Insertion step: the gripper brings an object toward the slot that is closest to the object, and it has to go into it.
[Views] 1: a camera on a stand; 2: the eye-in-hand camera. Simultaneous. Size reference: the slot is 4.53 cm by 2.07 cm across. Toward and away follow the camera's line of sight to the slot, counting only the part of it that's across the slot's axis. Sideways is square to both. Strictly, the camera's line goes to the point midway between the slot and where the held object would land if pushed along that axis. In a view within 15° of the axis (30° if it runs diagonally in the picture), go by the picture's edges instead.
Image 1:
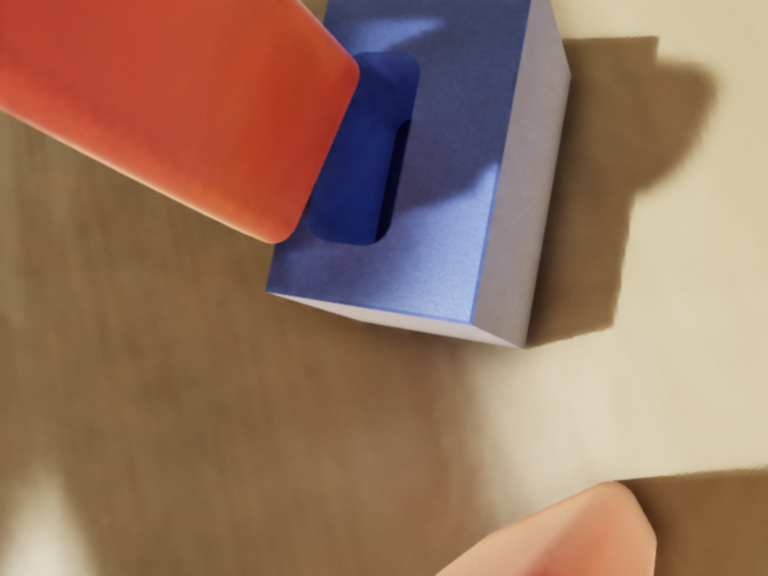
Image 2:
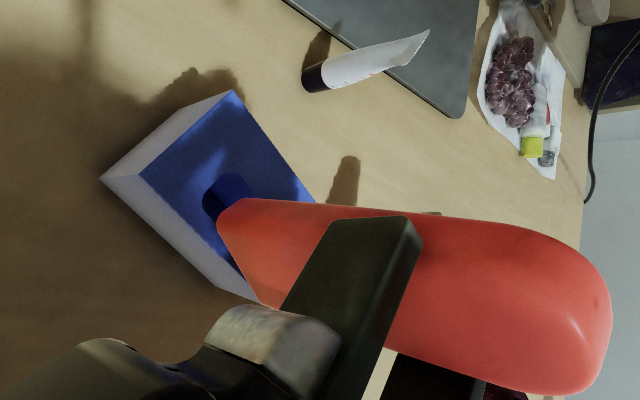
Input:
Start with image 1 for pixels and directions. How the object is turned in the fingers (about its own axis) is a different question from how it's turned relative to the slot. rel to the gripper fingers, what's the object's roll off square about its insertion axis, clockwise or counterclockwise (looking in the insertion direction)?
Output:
clockwise
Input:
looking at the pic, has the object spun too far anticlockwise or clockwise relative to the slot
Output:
clockwise
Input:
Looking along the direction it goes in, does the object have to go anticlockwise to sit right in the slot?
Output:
Yes
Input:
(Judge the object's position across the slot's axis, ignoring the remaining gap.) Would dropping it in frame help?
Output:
No
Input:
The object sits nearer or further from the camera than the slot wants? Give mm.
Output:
Further, 6.4 mm.
